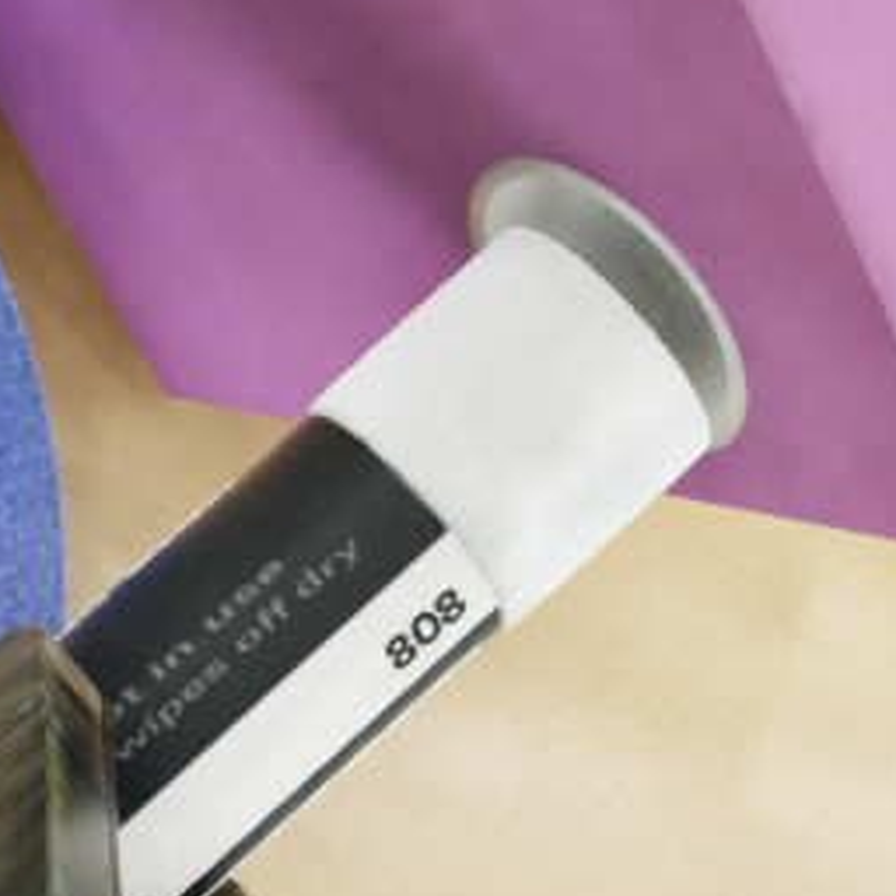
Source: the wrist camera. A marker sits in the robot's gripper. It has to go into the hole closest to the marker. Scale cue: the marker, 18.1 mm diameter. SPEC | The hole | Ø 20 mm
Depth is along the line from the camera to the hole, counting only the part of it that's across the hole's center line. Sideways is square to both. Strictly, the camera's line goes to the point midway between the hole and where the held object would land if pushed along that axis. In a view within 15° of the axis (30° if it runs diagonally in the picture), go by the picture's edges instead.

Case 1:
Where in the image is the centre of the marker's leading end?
(608, 338)
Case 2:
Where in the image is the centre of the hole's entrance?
(603, 308)
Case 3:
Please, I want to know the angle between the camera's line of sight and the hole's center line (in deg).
61.1°
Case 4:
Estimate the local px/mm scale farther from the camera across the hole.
7.8
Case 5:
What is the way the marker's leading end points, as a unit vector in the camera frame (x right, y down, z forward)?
[0.73, -0.65, 0.21]
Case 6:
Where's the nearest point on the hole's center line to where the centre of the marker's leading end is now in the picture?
(574, 334)
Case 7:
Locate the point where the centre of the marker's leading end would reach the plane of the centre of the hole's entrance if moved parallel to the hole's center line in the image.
(637, 311)
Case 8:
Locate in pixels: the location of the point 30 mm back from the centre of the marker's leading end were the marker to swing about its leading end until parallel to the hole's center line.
(265, 648)
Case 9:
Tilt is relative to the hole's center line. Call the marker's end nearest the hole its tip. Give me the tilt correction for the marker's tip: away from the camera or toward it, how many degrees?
Away from the camera, 13.7°
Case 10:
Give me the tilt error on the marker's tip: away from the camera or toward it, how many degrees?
Toward the camera, 13.7°
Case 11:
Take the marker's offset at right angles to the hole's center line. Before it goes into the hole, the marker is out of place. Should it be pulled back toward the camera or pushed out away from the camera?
Pushed out
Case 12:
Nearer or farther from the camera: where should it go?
farther
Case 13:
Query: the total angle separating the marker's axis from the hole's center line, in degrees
13.7°
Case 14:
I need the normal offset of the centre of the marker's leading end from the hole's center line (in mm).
3.3 mm
